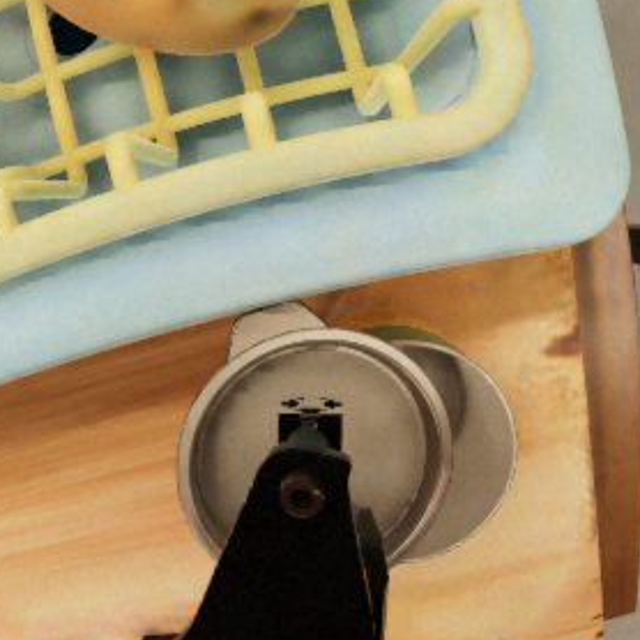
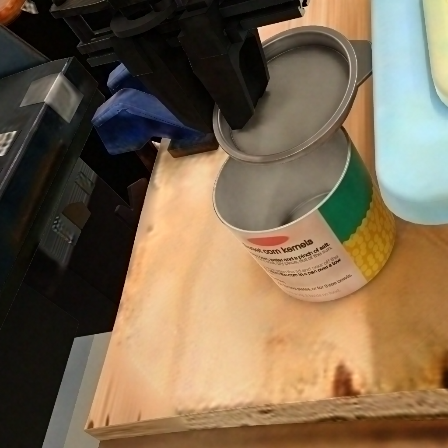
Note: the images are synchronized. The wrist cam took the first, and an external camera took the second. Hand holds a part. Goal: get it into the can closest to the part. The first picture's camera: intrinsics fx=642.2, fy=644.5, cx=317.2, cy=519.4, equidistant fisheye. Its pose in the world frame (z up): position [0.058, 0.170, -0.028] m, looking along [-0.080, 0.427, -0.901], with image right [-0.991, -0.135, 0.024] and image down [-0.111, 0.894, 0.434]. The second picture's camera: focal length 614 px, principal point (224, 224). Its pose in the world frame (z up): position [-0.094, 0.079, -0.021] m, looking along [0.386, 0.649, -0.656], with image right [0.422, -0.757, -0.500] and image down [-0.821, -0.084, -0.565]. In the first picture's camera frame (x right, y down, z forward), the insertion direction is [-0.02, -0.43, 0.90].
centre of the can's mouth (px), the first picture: (403, 459)
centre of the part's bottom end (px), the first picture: (313, 458)
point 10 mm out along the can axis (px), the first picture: (409, 474)
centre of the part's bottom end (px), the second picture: (290, 104)
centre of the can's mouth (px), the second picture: (277, 169)
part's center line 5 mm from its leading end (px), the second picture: (284, 97)
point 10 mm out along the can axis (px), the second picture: (266, 153)
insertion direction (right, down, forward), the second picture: [0.50, 0.57, 0.66]
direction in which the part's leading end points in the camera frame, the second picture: [0.53, 0.41, 0.74]
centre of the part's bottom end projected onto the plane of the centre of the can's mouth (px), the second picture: (303, 125)
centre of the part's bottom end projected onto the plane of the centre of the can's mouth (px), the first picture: (312, 441)
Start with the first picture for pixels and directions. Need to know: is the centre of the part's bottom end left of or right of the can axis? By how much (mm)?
20.8 mm left
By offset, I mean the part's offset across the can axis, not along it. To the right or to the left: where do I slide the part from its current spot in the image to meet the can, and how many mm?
To the right, 20.8 mm
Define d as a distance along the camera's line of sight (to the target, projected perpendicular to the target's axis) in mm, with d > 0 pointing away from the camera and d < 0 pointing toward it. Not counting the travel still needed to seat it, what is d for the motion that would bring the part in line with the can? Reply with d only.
10.2
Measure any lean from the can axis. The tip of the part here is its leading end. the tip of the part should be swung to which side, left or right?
right
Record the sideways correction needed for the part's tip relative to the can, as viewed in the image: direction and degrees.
Right, 10°
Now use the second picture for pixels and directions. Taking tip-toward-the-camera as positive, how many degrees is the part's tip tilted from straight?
-8 degrees
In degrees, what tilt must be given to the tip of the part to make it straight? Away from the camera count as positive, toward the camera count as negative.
-8°
